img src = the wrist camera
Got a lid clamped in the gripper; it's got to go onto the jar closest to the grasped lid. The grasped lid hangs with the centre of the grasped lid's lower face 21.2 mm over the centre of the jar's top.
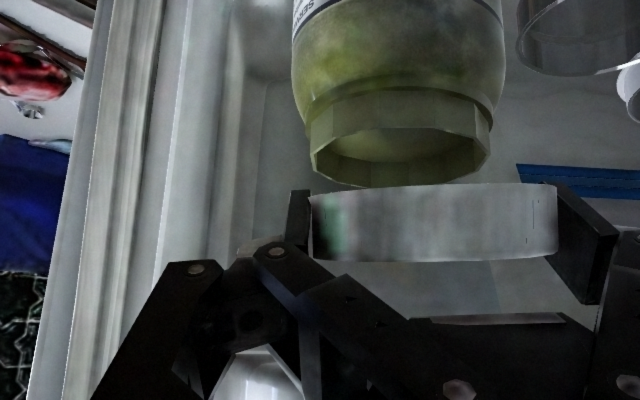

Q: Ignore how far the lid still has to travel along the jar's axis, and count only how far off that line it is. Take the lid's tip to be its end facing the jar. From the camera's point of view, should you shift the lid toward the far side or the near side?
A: The far side
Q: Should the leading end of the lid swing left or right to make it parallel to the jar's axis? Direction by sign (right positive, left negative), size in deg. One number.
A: 1
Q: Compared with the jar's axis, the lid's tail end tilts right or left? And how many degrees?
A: 1 degree right
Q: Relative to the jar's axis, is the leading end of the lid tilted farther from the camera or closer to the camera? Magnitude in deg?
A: 13 degrees closer
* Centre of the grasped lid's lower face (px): (425,194)
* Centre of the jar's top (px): (397,163)
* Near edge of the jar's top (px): (393,127)
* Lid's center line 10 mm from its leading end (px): (426,225)
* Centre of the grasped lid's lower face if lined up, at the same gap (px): (398,216)
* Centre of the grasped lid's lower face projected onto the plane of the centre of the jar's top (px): (422,132)
